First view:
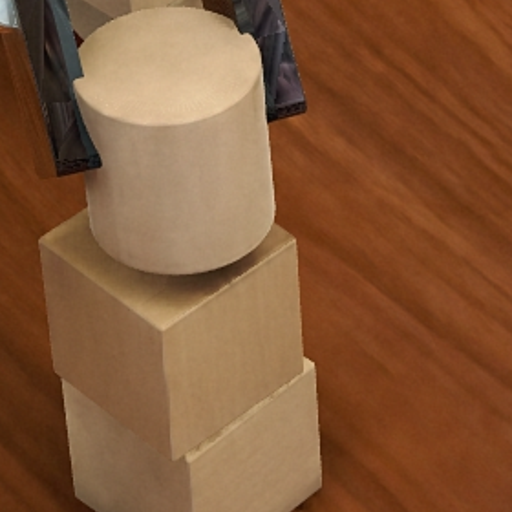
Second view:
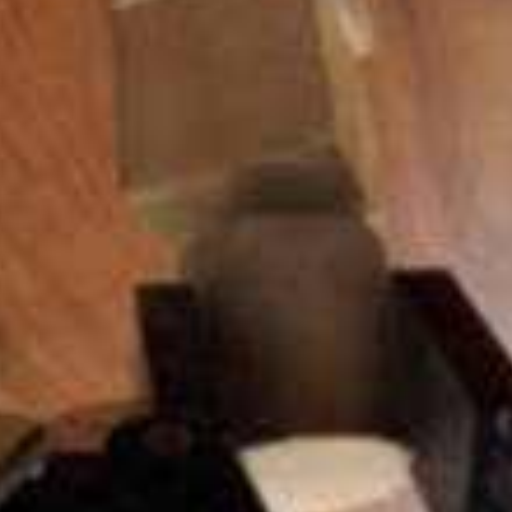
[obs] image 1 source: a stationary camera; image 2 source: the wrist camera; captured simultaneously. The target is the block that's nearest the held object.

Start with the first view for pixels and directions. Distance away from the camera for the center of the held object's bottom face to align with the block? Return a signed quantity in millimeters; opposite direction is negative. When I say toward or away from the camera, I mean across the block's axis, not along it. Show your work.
The first view: leading end at (182, 215), block at (167, 237)
The second view: leading end at (279, 265), block at (260, 220)
Let g be the gap along the axis, d the offset away from the first view's camera, and s the offset to the right in the first view
s ≈ 2.7 mm
In the first view it looks 3.0 mm out along the axis: 0.73 g + 0.68 d = 3.0
In the second view it looks 6.2 mm out along the axis: 0.89 g - 0.42 d + 0.19 s = 6.2
Solving: g = 5.6 mm, d = -1.6 mm
Answer: 1.6
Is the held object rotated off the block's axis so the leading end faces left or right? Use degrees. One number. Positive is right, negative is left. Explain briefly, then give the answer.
Leading end at (182, 215)
30 mm back along its center line: (166, 62)
If it were straight, that would be at (170, 68)
The difference has a component of 3.8 px left
At about 6.73 px/mm, that's 3.8 / 6.73 = 0.6 mm
Its back end leans asin(0.6 / 30) = 1° that way, so its leading end points right
Answer: 1
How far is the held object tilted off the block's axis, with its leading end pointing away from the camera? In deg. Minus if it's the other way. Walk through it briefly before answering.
Leading end at (182, 215)
30 mm back along its center line: (166, 62)
If it were straight, that would be at (170, 68)
The difference has a component of 6.3 px farther from the camera
At about 4.39 px/mm, that's 6.3 / 4.39 = 1.4 mm
Its back end leans asin(1.4 / 30) = 3° that way, so its leading end points closer to the camera
Answer: -3
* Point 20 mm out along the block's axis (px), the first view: (158, 140)
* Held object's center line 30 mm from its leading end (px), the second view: (305, 480)
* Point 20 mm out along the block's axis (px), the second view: (276, 361)
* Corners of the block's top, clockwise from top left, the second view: (115, 198), (337, 141), (391, 240), (195, 286)
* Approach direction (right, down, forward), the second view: [-0.05, -0.83, 0.56]
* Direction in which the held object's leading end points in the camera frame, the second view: [-0.05, -0.80, 0.60]
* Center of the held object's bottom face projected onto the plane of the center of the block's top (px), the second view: (275, 227)
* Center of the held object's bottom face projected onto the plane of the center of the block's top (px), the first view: (184, 242)
